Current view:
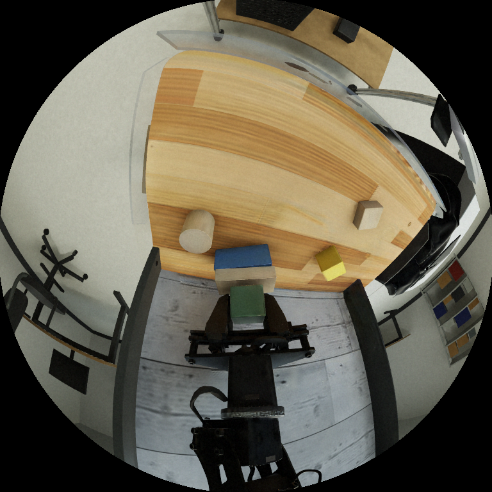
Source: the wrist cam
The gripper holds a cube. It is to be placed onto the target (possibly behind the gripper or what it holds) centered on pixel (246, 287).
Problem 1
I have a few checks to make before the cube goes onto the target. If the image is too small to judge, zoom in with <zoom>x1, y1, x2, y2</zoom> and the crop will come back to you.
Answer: <zoom>190, 220, 300, 330</zoom>
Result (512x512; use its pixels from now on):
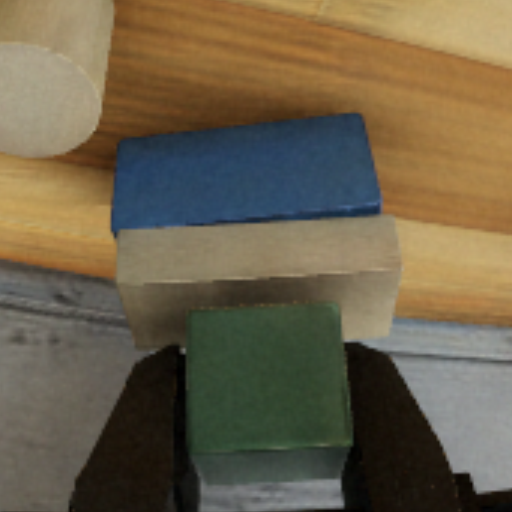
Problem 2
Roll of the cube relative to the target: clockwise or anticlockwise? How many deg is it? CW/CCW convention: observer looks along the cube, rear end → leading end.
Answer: 0 deg
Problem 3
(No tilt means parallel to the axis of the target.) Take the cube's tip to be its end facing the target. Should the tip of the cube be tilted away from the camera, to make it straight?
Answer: Yes
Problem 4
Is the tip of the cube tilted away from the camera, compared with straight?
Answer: No
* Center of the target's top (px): (261, 314)
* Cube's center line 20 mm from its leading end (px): (268, 420)
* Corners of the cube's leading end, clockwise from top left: (184, 305), (339, 297), (332, 353), (199, 360)
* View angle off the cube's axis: 66 deg
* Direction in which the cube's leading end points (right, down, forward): [-0.05, -0.78, 0.63]
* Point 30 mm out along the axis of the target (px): (269, 438)
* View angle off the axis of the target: 58 deg
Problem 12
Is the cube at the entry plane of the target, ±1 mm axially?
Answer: No
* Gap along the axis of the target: 6.8 mm
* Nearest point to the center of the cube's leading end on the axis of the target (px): (263, 340)
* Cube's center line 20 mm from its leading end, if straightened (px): (269, 417)
